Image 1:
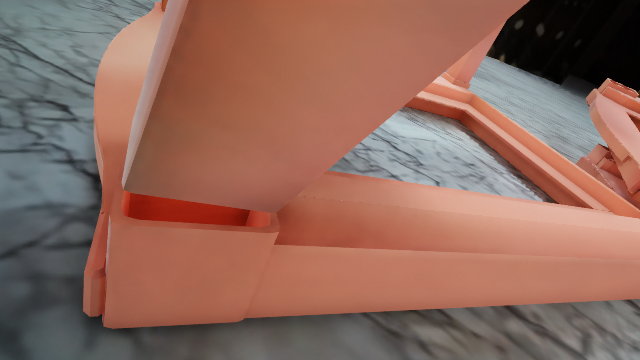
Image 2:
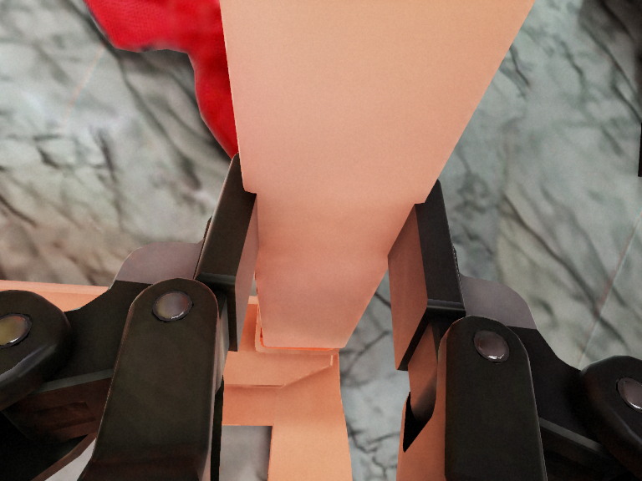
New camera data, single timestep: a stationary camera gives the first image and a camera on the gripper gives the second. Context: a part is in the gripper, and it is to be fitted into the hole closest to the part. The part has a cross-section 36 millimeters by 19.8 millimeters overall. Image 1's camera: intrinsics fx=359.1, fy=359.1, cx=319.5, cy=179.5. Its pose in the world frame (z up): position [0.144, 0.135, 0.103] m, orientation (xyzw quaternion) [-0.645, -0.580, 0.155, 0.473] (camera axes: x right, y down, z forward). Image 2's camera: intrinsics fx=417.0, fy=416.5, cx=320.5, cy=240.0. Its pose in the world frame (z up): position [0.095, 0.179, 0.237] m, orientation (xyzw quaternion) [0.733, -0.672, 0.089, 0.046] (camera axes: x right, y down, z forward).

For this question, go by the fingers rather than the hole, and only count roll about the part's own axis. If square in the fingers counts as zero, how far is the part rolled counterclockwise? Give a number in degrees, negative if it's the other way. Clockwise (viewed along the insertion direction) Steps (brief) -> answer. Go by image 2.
Across its leading end, its midline runs from (264, 324) to (345, 326)
Square in the fingers, that would run from (264, 320) to (345, 329)
So it's rolled about 6° counterclockwise
Answer: 6
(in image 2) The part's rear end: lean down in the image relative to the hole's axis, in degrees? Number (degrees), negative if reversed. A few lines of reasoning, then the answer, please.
Leading end at (305, 325)
50 mm back along its center line: (313, 281)
If it were straight, that would be at (328, 347)
The difference has a component of 64.5 px up in the image
At about 3.02 px/mm, that's 64.5 / 3.02 = 21.4 mm
Its rear end leans asin(21.4 / 50) = 25° that way, so its leading end points down in the image
Answer: -25
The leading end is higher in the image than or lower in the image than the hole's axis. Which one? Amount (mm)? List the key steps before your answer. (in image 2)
Leading end at (305, 325), hole at (299, 328)
Gap along the axis ≈ 12.6 mm
Pushed straight in, it lands at (300, 321)
Its miss has a component of 7.0 px up in the image
Scale that way ≈ 2.13 px/mm
Offset = 7.0 / 2.13 = 3.3 mm
Answer: 3.3 mm higher
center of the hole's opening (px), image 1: (201, 197)
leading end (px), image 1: (210, 166)
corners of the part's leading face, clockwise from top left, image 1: (133, 114), (275, 149), (278, 214), (120, 191)
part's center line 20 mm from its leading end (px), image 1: (241, 120)
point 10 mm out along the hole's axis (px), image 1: (208, 167)
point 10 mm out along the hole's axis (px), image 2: (302, 331)
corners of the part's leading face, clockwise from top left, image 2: (265, 303), (344, 305), (345, 348), (263, 346)
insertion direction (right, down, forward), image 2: [-0.19, 0.05, 0.98]
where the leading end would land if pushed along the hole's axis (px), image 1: (200, 206)
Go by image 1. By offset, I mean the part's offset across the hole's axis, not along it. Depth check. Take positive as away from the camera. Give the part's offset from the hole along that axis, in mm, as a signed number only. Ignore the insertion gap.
-3.3
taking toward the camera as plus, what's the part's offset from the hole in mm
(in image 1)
+3.3 mm
